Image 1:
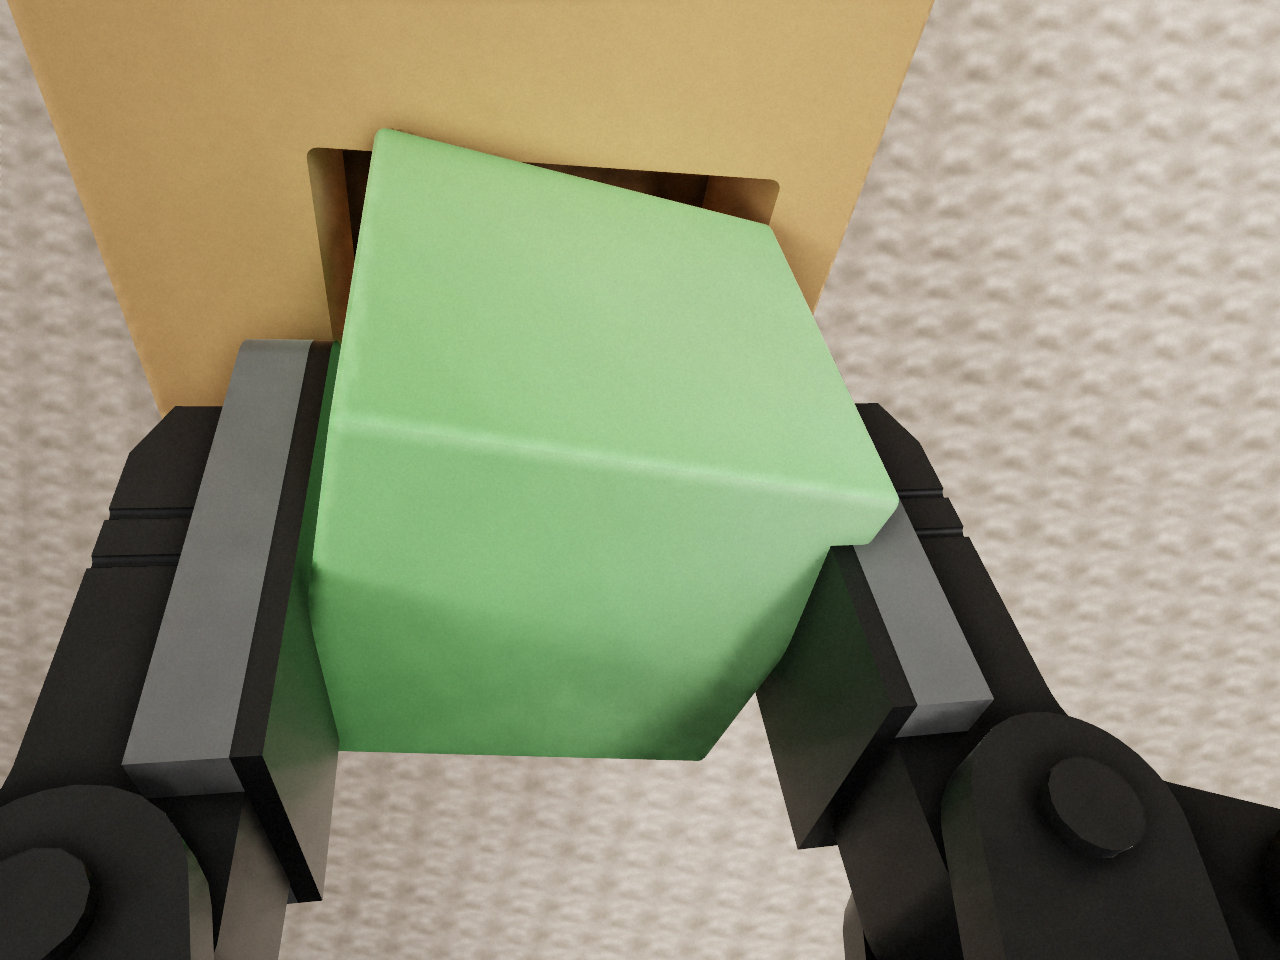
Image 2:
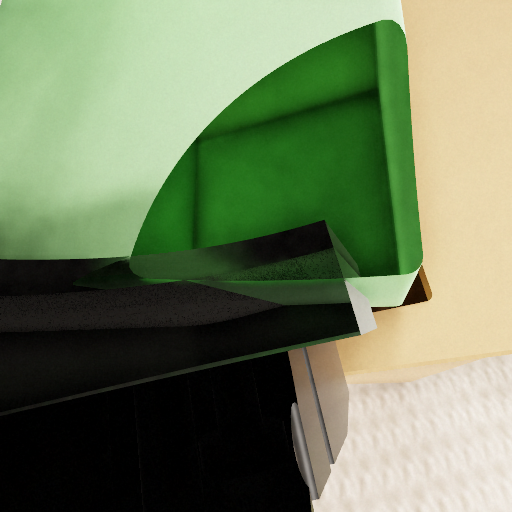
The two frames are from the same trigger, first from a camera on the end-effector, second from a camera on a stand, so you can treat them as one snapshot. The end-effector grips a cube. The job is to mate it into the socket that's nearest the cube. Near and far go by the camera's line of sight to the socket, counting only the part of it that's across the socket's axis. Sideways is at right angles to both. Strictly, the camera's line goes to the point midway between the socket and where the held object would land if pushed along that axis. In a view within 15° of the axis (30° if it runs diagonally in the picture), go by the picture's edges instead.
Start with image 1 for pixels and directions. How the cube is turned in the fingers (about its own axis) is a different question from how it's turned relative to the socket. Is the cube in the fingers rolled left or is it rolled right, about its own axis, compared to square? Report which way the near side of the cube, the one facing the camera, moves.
right

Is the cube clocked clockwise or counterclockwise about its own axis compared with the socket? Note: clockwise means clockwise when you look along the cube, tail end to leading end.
clockwise

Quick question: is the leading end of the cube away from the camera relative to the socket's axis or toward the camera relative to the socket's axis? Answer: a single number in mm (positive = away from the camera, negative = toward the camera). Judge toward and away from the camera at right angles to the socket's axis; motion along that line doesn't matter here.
-2.3

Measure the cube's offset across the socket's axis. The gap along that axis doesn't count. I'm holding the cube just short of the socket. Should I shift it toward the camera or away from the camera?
I should shift it away from the camera.

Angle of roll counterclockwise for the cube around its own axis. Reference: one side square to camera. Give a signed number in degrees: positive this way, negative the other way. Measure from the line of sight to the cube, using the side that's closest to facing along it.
-19

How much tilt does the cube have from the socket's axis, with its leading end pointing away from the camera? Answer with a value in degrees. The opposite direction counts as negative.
4

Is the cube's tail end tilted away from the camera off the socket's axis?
no
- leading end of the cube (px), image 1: (539, 340)
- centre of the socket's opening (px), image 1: (540, 345)
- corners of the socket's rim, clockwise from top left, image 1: (304, 146), (782, 180), (692, 473), (352, 474)
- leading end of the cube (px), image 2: (279, 206)
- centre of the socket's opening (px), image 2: (273, 215)
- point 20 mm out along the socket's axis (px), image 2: (207, 170)
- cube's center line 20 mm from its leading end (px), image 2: (224, 148)
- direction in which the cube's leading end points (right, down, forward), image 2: [0.40, 0.20, 0.89]
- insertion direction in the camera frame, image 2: [0.46, 0.18, 0.87]
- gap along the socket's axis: 1.7 mm
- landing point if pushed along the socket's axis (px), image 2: (283, 209)
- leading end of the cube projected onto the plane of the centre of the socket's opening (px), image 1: (538, 328)
